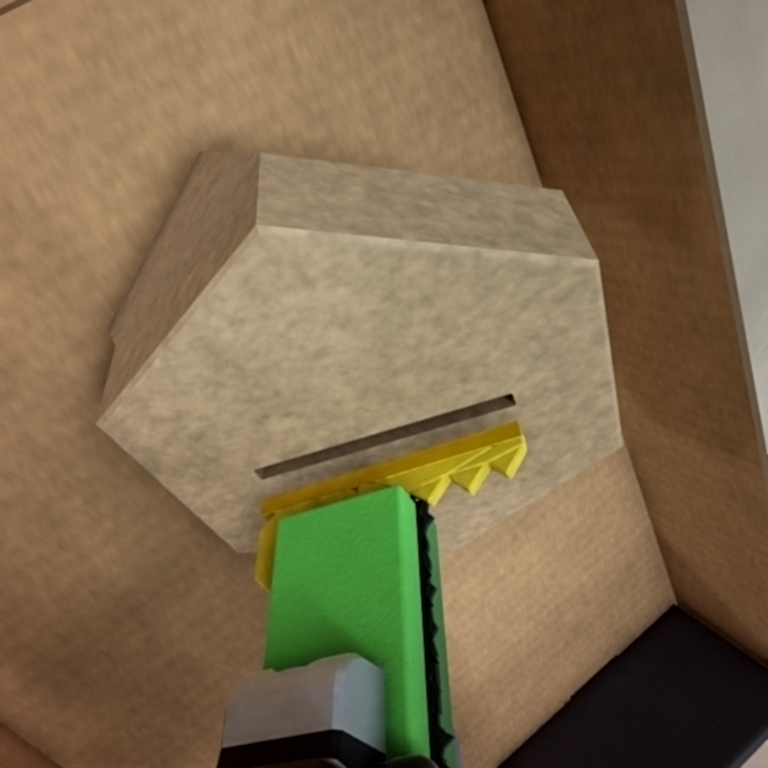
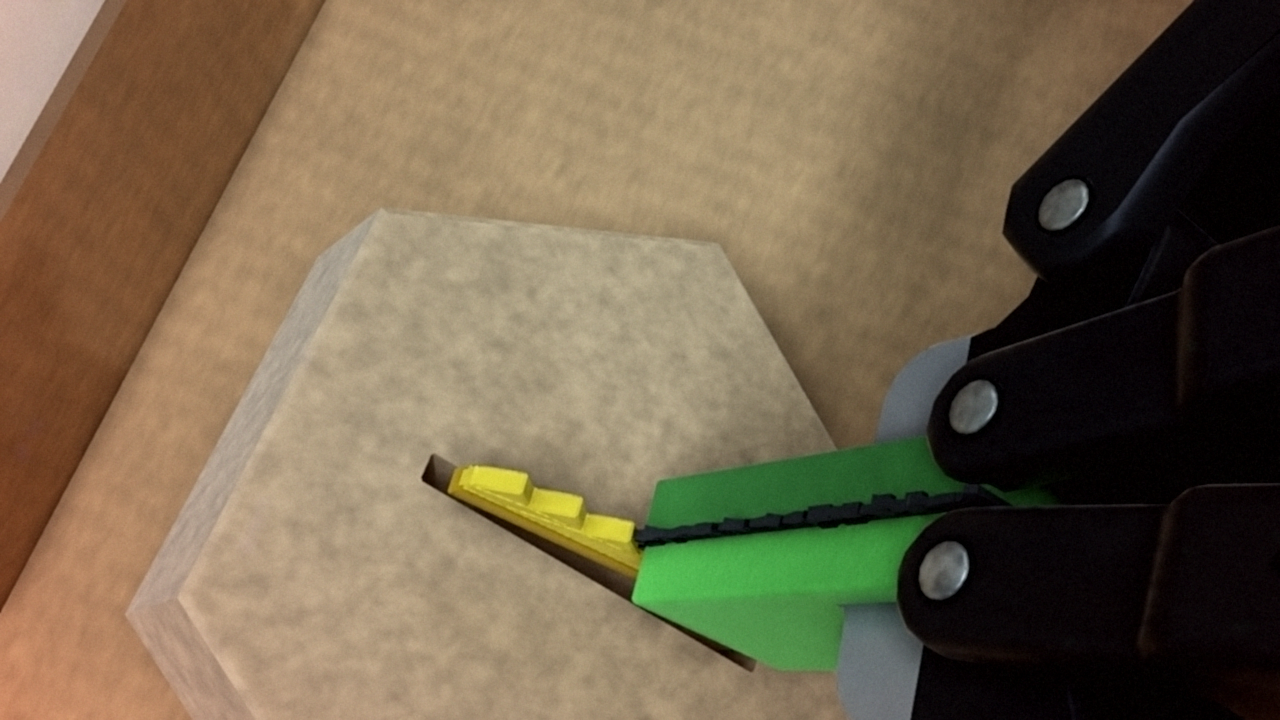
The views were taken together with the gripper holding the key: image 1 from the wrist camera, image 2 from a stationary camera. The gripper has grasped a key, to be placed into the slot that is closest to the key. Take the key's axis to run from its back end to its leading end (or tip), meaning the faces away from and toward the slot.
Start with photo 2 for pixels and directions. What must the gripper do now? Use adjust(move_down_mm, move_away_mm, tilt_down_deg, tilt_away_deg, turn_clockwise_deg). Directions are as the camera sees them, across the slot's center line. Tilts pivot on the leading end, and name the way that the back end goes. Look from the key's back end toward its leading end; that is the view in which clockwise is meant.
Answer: adjust(-0.2, 0.4, -3, -2, 6)
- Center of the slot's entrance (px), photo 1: [381, 438]
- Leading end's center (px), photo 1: [385, 466]
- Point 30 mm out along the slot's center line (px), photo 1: [399, 590]
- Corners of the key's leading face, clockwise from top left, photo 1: [261, 499], [517, 418], [523, 429], [270, 507]
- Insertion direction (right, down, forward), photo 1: [-0.10, -0.73, 0.68]
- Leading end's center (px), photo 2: [630, 564]
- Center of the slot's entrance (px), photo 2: [601, 569]
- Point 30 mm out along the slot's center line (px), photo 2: [762, 535]
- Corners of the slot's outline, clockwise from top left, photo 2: [432, 451], [760, 647], [752, 673], [419, 480]
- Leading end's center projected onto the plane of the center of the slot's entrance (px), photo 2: [598, 571]
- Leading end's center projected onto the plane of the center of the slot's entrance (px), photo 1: [381, 436]
